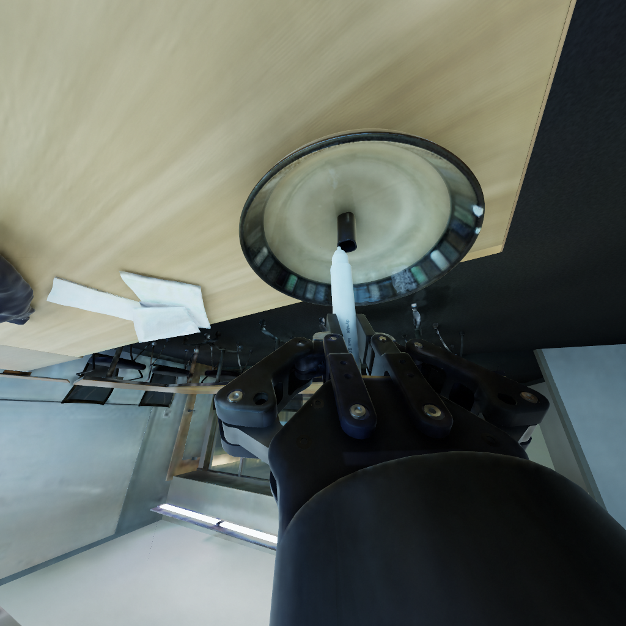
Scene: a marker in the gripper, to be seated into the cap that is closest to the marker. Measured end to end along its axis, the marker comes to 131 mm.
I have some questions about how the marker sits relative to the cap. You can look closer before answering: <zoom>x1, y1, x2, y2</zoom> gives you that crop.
<zoom>290, 210, 390, 310</zoom>
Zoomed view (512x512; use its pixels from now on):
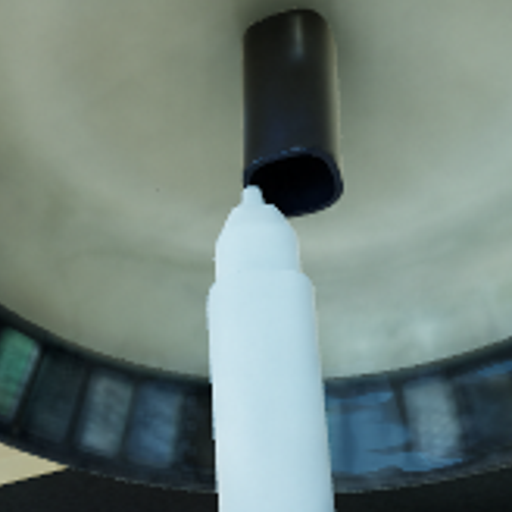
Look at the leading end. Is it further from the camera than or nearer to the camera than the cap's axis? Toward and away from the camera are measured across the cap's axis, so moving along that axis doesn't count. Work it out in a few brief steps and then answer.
Leading end at [251, 189], cap at [292, 185]
Gap along the axis ≈ 3.1 mm
Pushed straight in, it lands at [251, 176]
Its miss has a component of 12.0 px nearer to the camera
Scale that way ≈ 3.73 px/mm
Offset = 12.0 / 3.73 = 3.2 mm
Answer: nearer
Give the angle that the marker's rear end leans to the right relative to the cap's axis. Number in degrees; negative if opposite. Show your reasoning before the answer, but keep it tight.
Leading end at [251, 189]
50 mm back along its center line: [269, 426]
If it were straight, that would be at [257, 429]
The difference has a component of 12.5 px to the right
At about 6.13 px/mm, that's 12.5 / 6.13 = 2.0 mm
Its rear end leans asin(2.0 / 50) = 2° that way, so its leading end points to the left
Answer: +2
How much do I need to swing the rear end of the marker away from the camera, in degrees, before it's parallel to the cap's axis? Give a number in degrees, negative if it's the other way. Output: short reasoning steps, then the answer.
Leading end at [251, 189]
50 mm back along its center line: [269, 426]
If it were straight, that would be at [257, 429]
The difference has a component of 2.4 px nearer to the camera
At about 3.0 px/mm, that's 2.4 / 3.0 = 0.8 mm
Its rear end leans asin(0.8 / 50) = 1° that way, so its leading end points further from the camera
Answer: +1
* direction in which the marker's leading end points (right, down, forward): [-0.01, -0.90, 0.43]
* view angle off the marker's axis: 48°
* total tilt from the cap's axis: 3°
